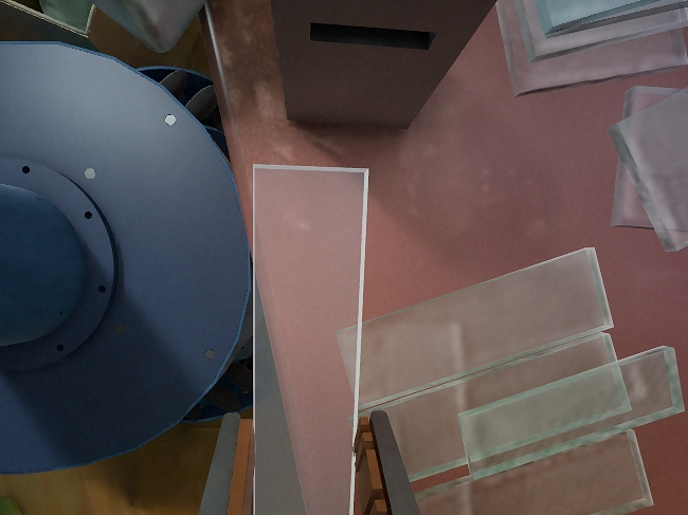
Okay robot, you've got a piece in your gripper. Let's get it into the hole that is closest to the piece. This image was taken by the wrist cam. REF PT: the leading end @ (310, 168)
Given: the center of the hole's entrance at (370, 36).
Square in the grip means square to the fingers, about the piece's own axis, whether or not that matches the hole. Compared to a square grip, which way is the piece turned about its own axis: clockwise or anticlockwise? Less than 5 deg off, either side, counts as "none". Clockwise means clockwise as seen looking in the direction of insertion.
none
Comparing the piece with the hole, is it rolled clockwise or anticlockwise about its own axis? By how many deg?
Clockwise, 5 deg
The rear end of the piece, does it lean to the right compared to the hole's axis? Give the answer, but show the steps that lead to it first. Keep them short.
Leading end at (310, 168)
50 mm back along its center line: (306, 368)
If it were straight, that would be at (294, 373)
The difference has a component of 10.5 px to the right
At about 3.94 px/mm, that's 10.5 / 3.94 = 2.7 mm
Its rear end leans asin(2.7 / 50) = 3° that way, so its leading end points to the left
Answer: Yes
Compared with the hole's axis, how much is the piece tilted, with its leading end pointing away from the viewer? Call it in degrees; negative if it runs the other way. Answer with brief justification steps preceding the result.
If it were straight, the piece would be seen about 72° from end-on
It's seen about 77° from end-on
Its rear end leans 77 - 72 = 5° away from the viewer, so its leading end points toward the viewer
Answer: -5
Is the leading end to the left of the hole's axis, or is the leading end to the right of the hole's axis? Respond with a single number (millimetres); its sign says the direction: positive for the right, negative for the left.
-11.5
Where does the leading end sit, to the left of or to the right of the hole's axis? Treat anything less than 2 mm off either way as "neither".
Left
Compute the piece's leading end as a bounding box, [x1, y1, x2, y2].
[253, 164, 368, 172]
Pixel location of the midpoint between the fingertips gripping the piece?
(305, 431)
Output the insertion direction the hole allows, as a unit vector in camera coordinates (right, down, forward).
[0.08, -1.00, -0.06]
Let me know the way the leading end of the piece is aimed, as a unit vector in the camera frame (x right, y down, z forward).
[0.02, -0.99, -0.14]
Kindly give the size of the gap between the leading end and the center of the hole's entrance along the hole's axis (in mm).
30.9 mm
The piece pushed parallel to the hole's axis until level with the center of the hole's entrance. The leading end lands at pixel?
(321, 33)
